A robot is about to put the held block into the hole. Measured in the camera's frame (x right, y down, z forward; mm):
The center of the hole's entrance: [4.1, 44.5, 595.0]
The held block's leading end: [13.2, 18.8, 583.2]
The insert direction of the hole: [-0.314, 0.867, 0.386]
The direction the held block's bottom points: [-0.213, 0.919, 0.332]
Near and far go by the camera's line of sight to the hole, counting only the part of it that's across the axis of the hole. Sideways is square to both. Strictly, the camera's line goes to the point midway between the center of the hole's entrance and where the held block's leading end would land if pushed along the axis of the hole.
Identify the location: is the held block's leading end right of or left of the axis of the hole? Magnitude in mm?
Left, 0.3 mm

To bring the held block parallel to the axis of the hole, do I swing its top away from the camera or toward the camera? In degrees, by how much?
Toward, 3°

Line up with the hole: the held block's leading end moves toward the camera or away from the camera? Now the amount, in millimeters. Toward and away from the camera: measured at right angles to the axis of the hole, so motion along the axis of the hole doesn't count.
Away, 0.4 mm

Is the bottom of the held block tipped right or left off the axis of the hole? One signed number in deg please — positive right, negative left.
+7
